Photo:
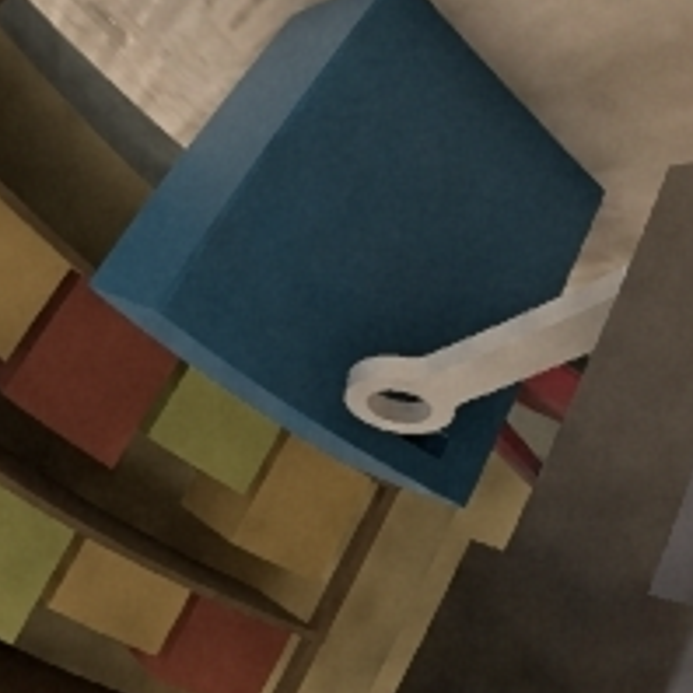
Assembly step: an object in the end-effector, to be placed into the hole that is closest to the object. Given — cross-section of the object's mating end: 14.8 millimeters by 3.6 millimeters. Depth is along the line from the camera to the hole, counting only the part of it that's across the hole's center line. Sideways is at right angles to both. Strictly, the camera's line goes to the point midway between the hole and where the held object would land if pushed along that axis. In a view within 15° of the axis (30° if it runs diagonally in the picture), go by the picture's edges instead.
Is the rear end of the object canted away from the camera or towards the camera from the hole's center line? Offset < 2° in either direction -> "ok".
away
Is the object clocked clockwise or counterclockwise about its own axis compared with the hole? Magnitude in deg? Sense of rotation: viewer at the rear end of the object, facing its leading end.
counterclockwise, 1°
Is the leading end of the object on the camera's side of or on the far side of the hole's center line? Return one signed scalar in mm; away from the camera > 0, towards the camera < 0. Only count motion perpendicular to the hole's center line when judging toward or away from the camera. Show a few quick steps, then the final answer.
Leading end at (364, 409), hole at (410, 427)
Gap along the axis ≈ 3.8 mm
Pushed straight in, it lands at (350, 405)
Its miss has a component of 64.0 px towards the camera
Scale that way ≈ 5.57 px/mm
Offset = 64.0 / 5.57 = 11.5 mm
Final answer: -11.5
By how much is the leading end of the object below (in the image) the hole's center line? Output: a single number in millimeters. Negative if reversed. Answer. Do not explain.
-0.6
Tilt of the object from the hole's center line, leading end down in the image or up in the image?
down
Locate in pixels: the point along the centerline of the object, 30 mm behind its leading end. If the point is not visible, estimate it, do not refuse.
(528, 344)
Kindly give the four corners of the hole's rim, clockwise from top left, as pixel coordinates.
(380, 392), (450, 437), (439, 460), (367, 416)
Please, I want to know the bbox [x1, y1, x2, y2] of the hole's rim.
[367, 392, 450, 460]
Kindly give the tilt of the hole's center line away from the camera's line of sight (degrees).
37°
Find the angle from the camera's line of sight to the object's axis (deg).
46°
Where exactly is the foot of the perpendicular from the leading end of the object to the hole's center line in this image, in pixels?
(425, 432)
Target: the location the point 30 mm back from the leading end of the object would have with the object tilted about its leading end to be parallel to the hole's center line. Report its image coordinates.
(508, 448)
